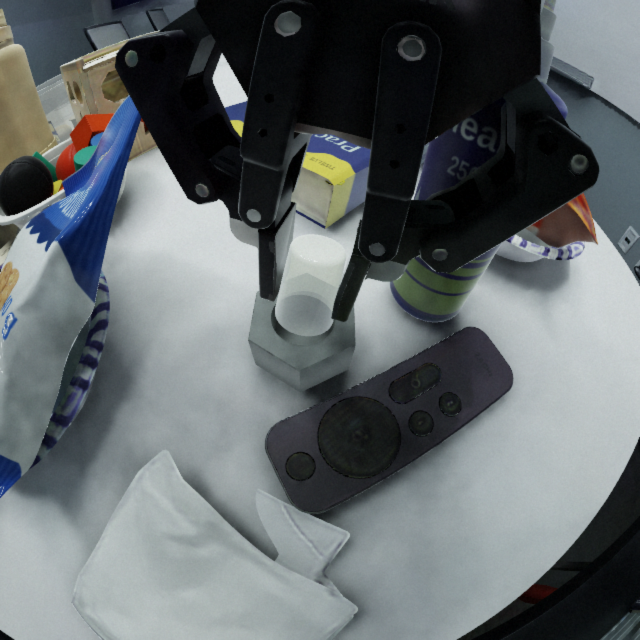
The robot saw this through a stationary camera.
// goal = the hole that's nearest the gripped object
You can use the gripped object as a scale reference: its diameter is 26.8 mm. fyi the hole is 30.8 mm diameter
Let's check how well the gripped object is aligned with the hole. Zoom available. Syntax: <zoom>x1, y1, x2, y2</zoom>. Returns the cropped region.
<zoom>200, 220, 400, 420</zoom>
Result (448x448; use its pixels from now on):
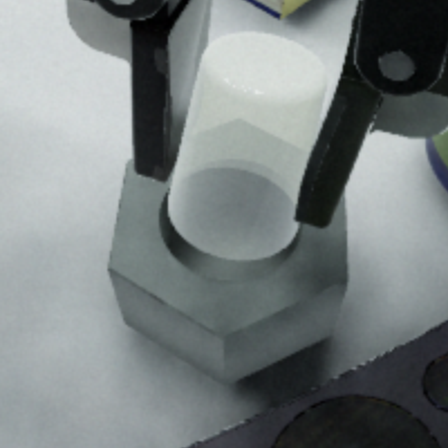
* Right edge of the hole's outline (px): (304, 216)
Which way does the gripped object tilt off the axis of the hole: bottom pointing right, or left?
Left
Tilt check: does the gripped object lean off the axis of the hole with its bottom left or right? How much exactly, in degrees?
Left, 9 degrees
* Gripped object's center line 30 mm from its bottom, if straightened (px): (234, 110)
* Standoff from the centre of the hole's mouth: 6 mm
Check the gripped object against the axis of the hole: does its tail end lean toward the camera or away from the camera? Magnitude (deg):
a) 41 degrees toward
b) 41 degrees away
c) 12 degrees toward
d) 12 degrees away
d
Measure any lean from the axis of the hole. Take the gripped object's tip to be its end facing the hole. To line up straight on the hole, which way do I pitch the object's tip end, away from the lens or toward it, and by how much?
Away from the lens, 12°
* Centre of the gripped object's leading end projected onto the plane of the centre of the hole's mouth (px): (233, 227)
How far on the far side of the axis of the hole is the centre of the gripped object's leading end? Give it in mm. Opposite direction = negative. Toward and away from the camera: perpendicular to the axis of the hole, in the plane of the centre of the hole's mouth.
-3
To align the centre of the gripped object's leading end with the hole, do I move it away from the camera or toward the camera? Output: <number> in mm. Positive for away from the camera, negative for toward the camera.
3
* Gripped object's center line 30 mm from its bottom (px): (260, 88)
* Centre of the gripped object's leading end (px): (233, 211)
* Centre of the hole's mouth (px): (231, 216)
